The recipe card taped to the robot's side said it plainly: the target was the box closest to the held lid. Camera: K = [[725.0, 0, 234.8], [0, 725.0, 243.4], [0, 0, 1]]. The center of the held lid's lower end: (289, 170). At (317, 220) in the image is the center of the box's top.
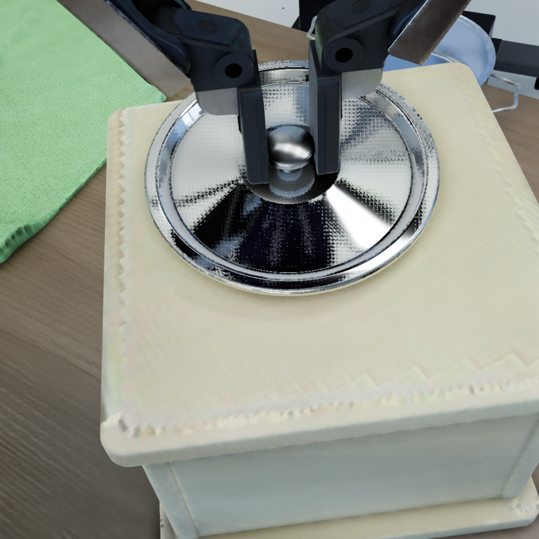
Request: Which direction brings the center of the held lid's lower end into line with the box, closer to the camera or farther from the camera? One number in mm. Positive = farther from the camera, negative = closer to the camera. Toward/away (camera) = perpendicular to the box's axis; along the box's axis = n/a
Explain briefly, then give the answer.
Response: Lower end at (289, 170), box at (317, 220)
Gap along the axis ≈ 12.9 mm
Pushed straight on, it lands at (291, 196)
Its miss has a component of 25.0 px farther from the camera
Scale that way ≈ 2.14 px/mm
Offset = 25.0 / 2.14 = 11.7 mm
Answer: -11.7
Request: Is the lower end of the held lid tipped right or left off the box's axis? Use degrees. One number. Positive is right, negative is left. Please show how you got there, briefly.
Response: Lower end at (289, 170)
10 mm back along its center line: (289, 151)
If it were straight, that would be at (288, 149)
The difference has a component of 0.6 px right
At about 3.05 px/mm, that's 0.6 / 3.05 = 0.2 mm
Its top leans asin(0.2 / 10) = 1° that way, so its lower end points left
Answer: -1
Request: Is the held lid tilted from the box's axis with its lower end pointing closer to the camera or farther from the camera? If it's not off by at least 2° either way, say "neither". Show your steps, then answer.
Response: If it were straight, the held lid would be seen about 45° from end-on
It's seen about 38° from end-on
Its top leans 45 - 38 = 7° closer to the camera, so its lower end points farther from the camera
Answer: Farther
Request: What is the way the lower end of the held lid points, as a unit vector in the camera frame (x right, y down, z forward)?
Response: [0.08, 0.54, 0.84]
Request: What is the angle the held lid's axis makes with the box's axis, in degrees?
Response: 7°
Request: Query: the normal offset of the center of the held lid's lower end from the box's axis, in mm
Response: 14.7 mm
